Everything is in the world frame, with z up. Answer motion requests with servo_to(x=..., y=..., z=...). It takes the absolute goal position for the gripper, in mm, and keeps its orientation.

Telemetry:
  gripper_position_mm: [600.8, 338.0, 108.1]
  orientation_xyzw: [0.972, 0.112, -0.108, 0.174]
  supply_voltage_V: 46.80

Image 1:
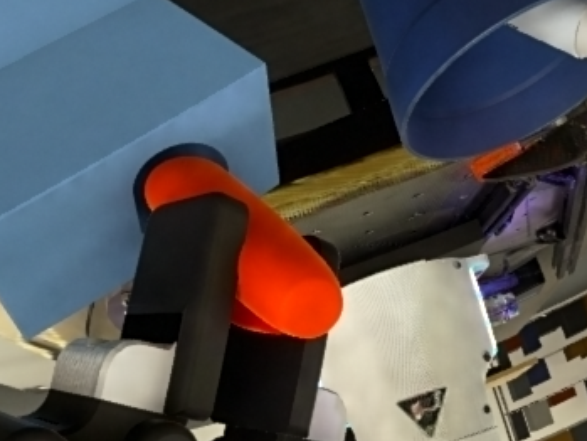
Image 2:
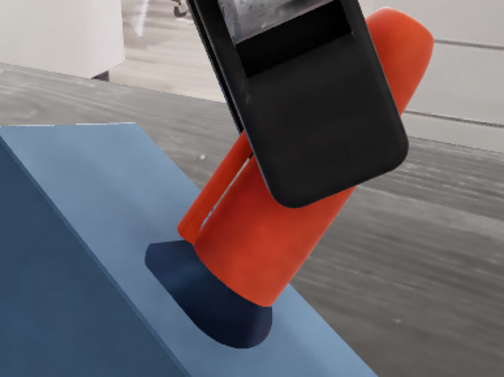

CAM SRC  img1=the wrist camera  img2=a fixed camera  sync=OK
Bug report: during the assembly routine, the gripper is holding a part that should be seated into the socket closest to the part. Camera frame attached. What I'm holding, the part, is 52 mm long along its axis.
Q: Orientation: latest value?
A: [0.972, 0.112, -0.108, 0.174]
